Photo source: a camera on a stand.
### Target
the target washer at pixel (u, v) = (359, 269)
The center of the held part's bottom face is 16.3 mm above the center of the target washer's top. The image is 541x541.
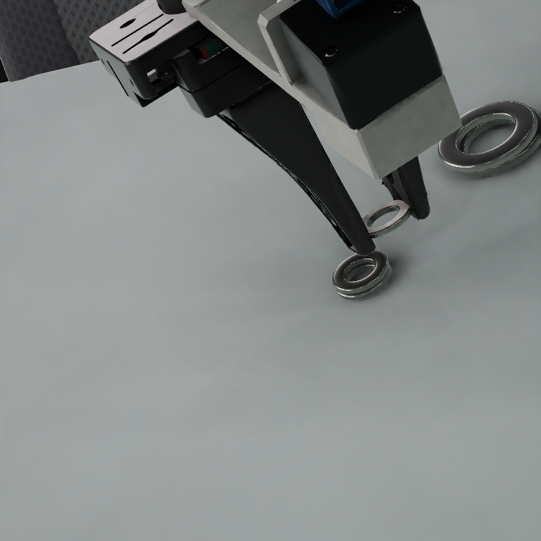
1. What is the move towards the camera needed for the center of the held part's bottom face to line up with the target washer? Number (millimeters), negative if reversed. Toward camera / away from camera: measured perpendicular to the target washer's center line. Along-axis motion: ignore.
-6.2
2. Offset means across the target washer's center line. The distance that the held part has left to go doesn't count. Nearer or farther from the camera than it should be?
nearer
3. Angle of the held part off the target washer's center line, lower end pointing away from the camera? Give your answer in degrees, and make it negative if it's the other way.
-11
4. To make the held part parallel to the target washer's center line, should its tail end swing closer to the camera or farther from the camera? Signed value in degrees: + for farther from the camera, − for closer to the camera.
-11
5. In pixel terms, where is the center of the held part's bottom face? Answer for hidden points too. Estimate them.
(386, 221)
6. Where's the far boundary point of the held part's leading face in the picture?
(380, 210)
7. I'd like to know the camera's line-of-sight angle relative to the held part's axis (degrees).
67
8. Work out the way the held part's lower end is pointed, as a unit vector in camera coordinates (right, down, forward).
[0.47, 0.80, 0.38]
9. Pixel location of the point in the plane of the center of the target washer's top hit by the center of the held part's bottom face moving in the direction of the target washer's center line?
(404, 258)
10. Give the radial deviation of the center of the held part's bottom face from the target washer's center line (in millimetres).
16.1
